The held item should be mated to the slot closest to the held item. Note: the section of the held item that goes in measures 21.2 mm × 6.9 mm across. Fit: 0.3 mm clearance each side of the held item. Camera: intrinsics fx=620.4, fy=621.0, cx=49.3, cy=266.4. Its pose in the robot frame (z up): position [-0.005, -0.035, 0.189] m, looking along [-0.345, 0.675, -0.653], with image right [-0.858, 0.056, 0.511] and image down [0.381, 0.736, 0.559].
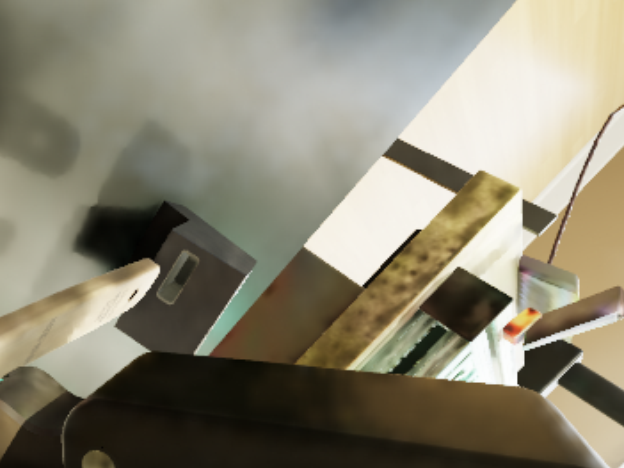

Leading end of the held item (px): (145, 279)
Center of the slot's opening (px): (177, 277)
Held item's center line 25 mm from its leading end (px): (121, 291)
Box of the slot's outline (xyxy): [156, 251, 199, 304]
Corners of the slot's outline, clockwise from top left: (183, 251), (199, 261), (172, 304), (156, 294)
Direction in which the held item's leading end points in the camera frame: [0.47, -0.16, 0.87]
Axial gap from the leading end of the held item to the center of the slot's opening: 20 mm
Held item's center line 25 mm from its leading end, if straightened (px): (126, 292)
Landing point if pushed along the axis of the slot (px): (158, 270)
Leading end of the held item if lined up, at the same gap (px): (165, 287)

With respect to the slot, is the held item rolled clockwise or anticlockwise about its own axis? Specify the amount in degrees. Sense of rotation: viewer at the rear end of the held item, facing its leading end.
3 deg clockwise

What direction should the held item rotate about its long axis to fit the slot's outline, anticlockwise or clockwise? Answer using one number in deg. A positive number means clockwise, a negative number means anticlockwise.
-3

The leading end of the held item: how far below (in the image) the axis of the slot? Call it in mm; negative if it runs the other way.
-3

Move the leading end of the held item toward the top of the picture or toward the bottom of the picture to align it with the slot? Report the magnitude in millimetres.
3 mm down

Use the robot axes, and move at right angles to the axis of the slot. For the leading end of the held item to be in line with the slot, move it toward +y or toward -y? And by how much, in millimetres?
1 mm +y

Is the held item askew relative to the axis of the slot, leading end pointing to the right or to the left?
Right

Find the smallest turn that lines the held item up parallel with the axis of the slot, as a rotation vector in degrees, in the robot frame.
[-2, -3, -1]

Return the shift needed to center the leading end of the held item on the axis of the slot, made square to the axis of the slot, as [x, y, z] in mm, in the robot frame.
[-4.1, 0.9, 7.4]

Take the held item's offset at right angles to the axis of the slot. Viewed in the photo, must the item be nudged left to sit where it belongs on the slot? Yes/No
No

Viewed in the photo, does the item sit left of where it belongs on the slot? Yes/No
Yes
